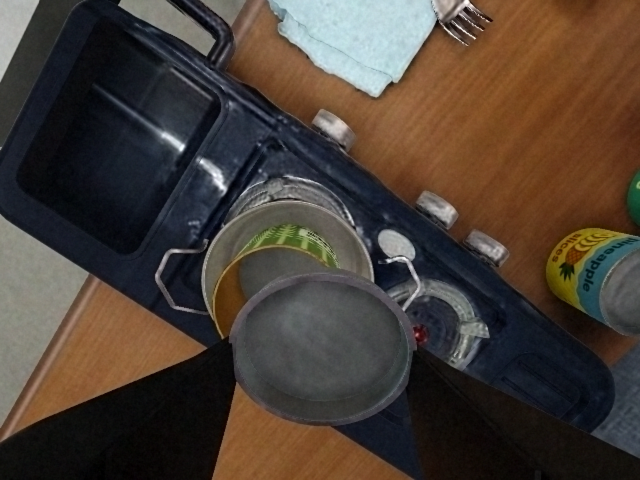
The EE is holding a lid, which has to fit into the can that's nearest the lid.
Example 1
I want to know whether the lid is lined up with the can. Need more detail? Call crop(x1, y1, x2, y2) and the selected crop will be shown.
crop(190, 140, 530, 480)
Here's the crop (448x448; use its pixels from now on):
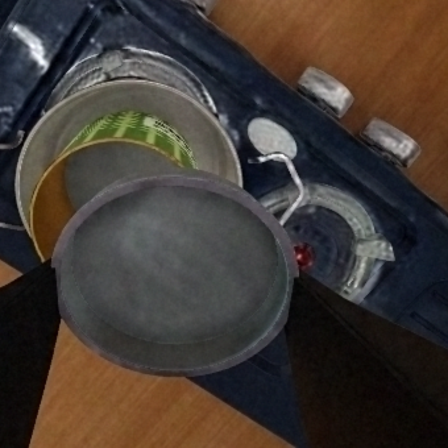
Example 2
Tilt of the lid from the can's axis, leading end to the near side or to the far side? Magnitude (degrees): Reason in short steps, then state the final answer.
If it were straight, the lid would be seen about 30° from end-on
It's seen about 38° from end-on
Its back end leans 38 - 30 = 8° to the far side, so its leading end points to the near side
=> 8 deg to the near side
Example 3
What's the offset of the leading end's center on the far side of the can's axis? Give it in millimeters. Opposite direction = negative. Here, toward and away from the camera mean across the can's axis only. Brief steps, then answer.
Leading end at (174, 260), can at (118, 224)
Gap along the axis ≈ 30.3 mm
Pushed straight in, it lands at (173, 215)
Its miss has a component of 15.8 px to the near side
Scale that way ≈ 2.65 px/mm
Offset = 15.8 / 2.65 = 6.0 mm
=> -6.0
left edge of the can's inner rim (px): (32, 212)
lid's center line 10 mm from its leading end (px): (173, 285)
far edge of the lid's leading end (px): (160, 339)
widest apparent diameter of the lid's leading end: 210 px
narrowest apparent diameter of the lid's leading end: 173 px
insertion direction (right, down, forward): [0.00, -0.22, 0.98]
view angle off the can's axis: 26 deg
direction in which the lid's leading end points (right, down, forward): [0.02, -0.36, 0.93]
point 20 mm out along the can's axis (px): (110, 252)
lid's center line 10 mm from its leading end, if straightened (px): (174, 280)
